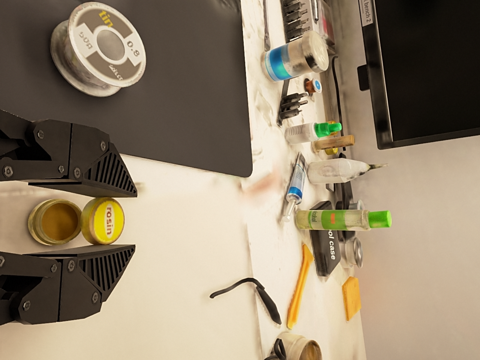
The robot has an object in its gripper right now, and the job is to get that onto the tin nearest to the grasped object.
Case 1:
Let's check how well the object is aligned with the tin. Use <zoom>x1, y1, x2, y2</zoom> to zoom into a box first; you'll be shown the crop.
<zoom>0, 120, 160, 280</zoom>
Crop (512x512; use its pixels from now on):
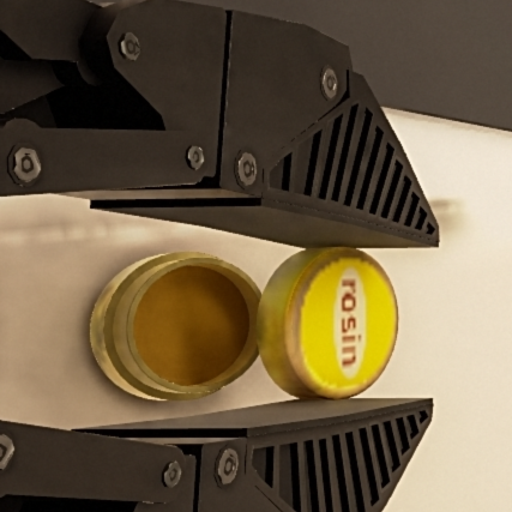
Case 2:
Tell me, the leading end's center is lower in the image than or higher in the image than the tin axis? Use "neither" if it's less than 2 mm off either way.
neither
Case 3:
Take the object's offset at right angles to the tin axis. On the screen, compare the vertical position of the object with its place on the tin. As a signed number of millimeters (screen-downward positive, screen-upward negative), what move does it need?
-1.0 mm
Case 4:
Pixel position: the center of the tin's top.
x=201, y=324
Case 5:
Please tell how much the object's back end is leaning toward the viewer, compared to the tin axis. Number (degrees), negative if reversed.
-17.3
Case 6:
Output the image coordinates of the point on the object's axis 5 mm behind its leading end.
x=337, y=322
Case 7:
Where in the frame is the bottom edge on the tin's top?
x=201, y=393
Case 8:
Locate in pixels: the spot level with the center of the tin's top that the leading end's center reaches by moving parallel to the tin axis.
x=273, y=325
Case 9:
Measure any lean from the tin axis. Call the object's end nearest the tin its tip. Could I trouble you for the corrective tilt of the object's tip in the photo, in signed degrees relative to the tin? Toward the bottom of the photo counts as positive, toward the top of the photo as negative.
+1.7°
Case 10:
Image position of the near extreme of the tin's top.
x=125, y=328
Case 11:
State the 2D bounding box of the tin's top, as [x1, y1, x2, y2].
[125, 256, 269, 393]
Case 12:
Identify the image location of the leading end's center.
x=317, y=323
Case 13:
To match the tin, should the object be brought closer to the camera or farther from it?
Closer
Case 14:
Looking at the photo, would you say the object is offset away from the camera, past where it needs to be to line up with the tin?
Yes
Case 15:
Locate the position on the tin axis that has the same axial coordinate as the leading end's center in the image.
x=243, y=322
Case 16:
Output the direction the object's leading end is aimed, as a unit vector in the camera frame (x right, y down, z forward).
[-0.94, 0.06, 0.35]
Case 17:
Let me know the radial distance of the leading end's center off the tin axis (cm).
1.45
